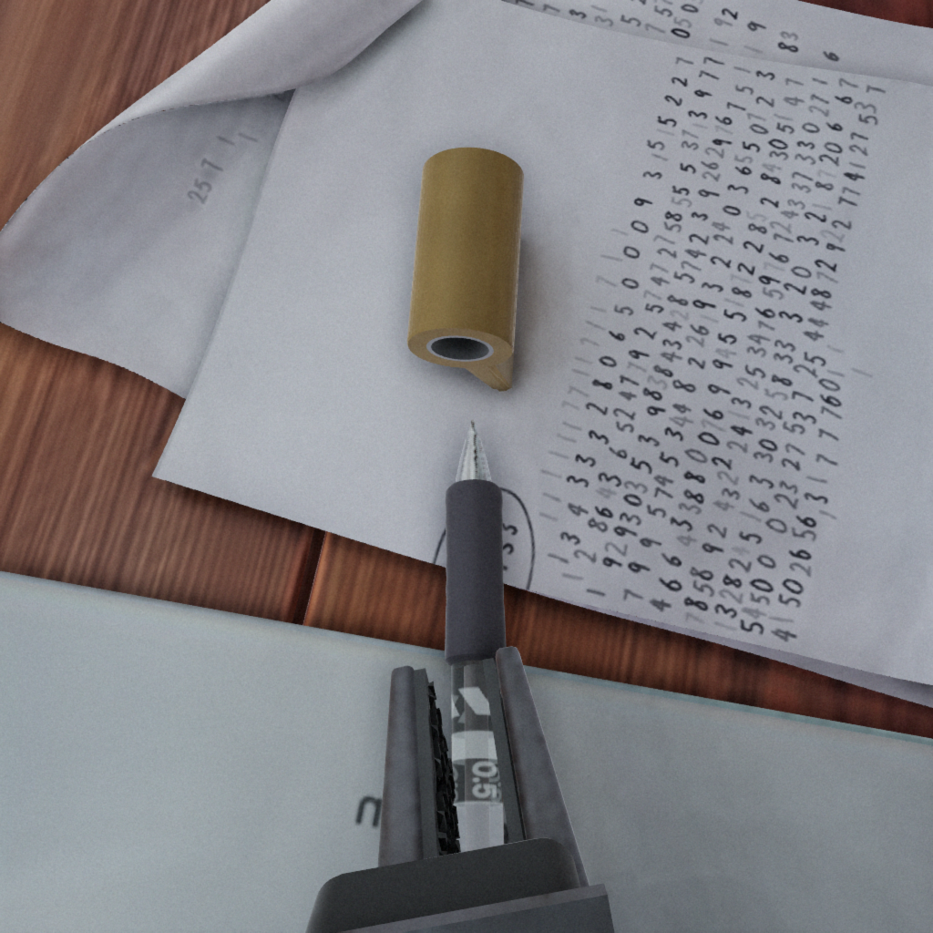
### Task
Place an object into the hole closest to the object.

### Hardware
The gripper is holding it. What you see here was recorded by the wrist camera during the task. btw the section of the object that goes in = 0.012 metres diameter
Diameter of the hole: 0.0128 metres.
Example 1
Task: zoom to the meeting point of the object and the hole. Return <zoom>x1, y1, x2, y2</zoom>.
<zoom>360, 290, 680, 610</zoom>
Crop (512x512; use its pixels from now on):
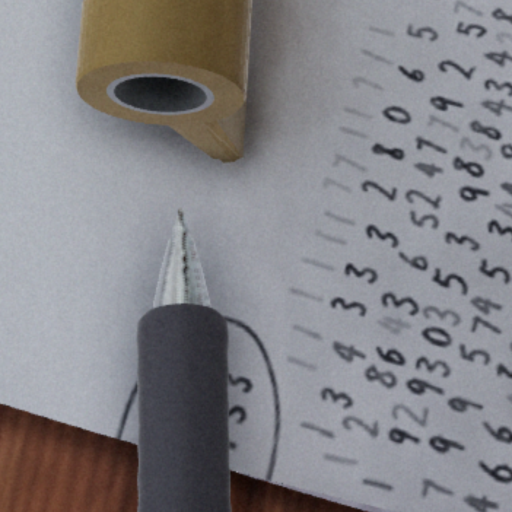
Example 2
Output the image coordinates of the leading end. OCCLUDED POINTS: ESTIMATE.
(180, 208)
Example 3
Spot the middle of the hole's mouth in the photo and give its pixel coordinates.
(160, 94)
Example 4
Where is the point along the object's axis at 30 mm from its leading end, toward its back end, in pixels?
(183, 420)
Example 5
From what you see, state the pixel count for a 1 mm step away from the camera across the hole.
2.7
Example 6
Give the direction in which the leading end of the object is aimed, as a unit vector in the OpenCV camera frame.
[-0.01, -0.92, 0.40]
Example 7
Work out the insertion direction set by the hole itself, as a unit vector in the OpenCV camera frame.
[0.07, -0.96, 0.27]
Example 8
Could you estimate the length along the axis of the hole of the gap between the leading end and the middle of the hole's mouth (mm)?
16 mm
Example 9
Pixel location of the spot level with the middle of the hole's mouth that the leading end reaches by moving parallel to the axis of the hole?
(188, 96)
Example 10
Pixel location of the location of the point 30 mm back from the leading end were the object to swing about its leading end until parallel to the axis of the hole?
(165, 428)
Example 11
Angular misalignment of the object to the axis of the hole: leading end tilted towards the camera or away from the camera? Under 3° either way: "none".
Away
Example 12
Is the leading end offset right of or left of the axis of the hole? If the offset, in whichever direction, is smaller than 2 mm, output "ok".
Right
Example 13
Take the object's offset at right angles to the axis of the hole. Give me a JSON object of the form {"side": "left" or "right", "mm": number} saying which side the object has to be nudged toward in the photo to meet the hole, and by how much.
{"side": "left", "mm": 4}
